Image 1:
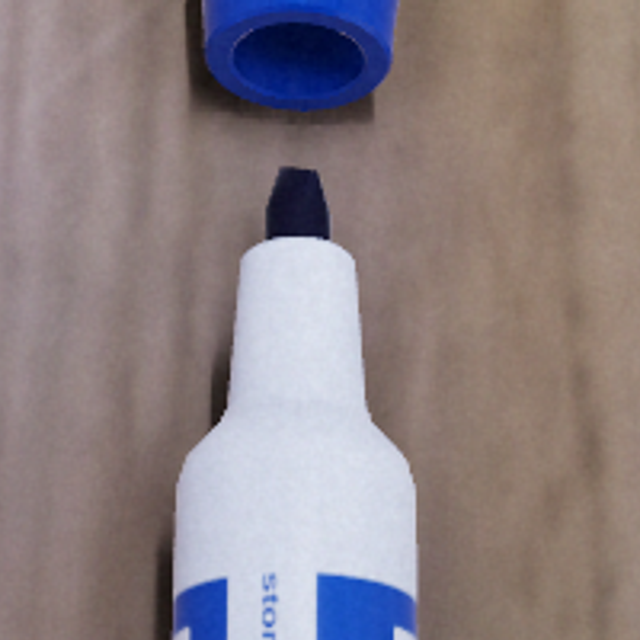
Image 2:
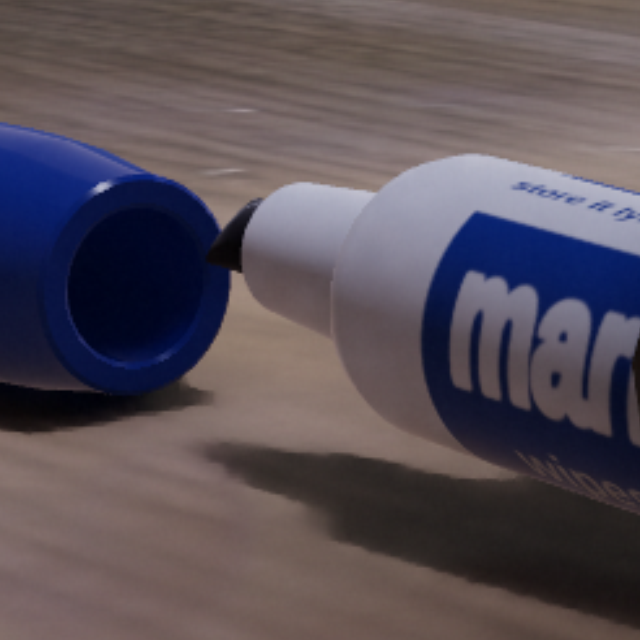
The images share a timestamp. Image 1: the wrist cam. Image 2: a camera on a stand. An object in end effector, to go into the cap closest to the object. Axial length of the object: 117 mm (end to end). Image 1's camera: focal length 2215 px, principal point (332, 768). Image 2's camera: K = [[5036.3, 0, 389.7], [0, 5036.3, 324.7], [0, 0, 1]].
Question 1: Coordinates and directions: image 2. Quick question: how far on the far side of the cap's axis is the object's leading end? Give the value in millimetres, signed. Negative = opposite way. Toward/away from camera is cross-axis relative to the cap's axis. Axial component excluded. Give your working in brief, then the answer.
Image 2: leading end at (216, 239), cap at (137, 285)
Image 1: leading end at (291, 159), cap at (298, 62)
Let g be the gap along the axis, d the offset away from image 2's camera, and s the offset downward in image 2
s ≈ -4.3 mm
In image 2 it looks 4.3 mm out along the axis: 0.52 g + 0.86 d + 0.01 s = 4.3
In image 1 it looks 7.2 mm out along the axis: 0.85 g + 0.18 d + 0.5 s = 7.2
Solving: g = 11.4 mm, d = -1.8 mm
So: -1.8
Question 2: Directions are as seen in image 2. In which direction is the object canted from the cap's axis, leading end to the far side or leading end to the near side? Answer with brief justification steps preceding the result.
Leading end at (216, 239)
30 mm back along its center line: (477, 318)
If it were straight, that would be at (467, 297)
The difference has a component of 14.6 px to the far side
At about 13.38 px/mm, that's 14.6 / 13.38 = 1.1 mm
Its tail end leans asin(1.1 / 30) = 2° that way, so its leading end points to the near side
So: near side
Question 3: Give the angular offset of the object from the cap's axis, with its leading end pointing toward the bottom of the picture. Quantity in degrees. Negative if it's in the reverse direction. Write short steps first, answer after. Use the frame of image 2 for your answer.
Leading end at (216, 239)
30 mm back along its center line: (477, 318)
If it were straight, that would be at (467, 297)
The difference has a component of 18.2 px toward the bottom of the picture
At about 16.3 px/mm, that's 18.2 / 16.3 = 1.1 mm
Its tail end leans asin(1.1 / 30) = 2° that way, so its leading end points toward the top of the picture
So: -2
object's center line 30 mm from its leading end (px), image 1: (288, 528)
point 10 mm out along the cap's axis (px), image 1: (294, 173)
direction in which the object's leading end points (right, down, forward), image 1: [0.00, -0.98, 0.20]
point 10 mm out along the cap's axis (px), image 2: (212, 304)
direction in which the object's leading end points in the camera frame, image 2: [-0.56, -0.18, 0.81]
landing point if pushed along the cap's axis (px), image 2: (130, 219)
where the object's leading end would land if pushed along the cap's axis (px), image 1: (296, 30)
